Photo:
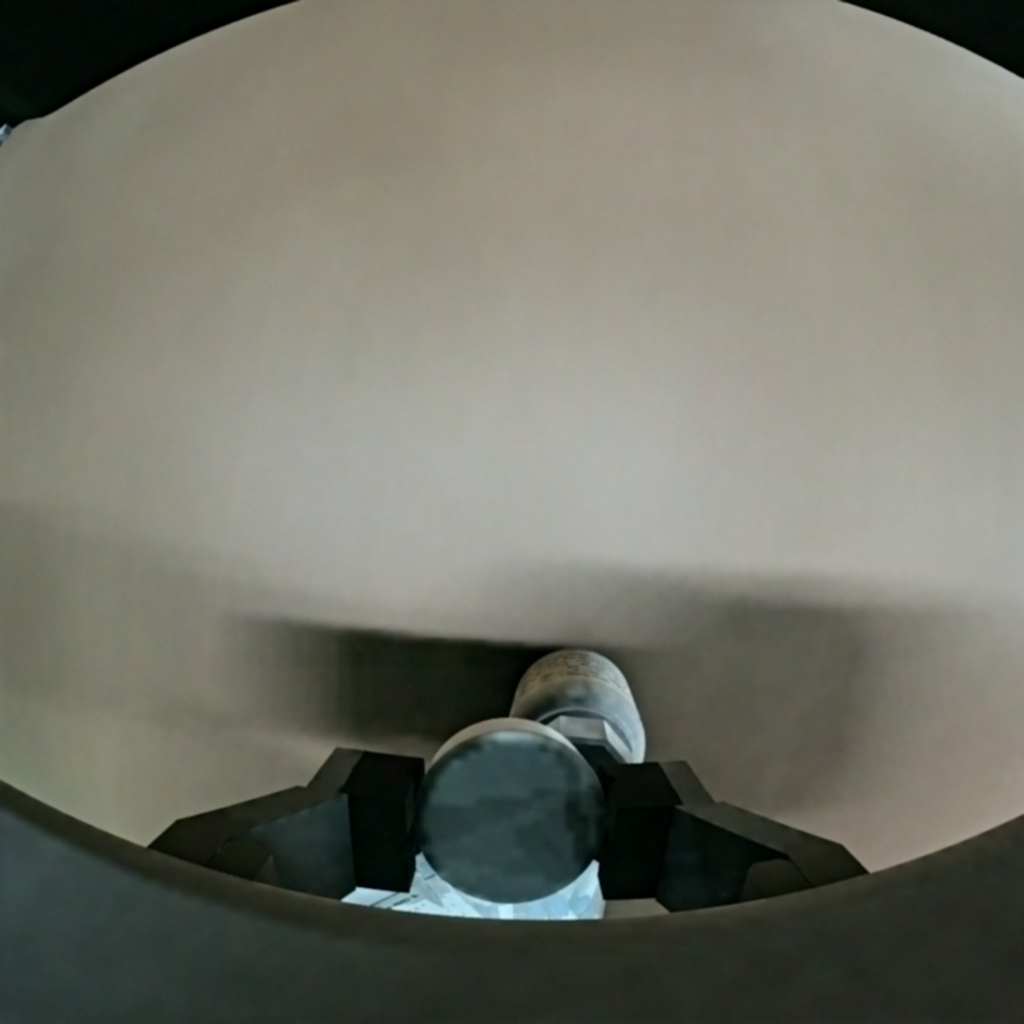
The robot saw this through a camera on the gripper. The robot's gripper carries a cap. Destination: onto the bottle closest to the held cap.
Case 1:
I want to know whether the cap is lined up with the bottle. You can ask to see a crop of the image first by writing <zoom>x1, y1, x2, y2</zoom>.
<zoom>310, 594, 740, 1024</zoom>
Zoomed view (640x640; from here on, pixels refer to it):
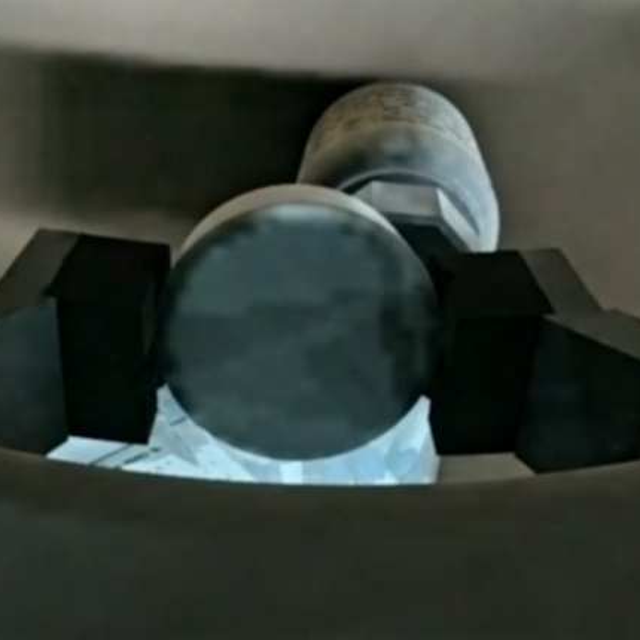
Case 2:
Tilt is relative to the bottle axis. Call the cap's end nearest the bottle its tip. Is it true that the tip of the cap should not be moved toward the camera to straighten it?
No
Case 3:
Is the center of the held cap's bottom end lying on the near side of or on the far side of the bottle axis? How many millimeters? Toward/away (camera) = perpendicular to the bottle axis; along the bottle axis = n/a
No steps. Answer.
4.0 mm to the near side
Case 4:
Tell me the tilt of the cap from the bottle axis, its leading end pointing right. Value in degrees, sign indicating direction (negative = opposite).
-7
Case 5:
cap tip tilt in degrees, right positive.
-7
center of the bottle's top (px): [395, 287]
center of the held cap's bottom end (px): [294, 303]
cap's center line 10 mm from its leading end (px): [297, 329]
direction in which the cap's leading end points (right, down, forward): [-0.04, 0.24, 0.97]
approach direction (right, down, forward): [0.09, 0.01, 1.00]
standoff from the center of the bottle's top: 13.1 mm
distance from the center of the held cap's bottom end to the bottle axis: 13.0 mm
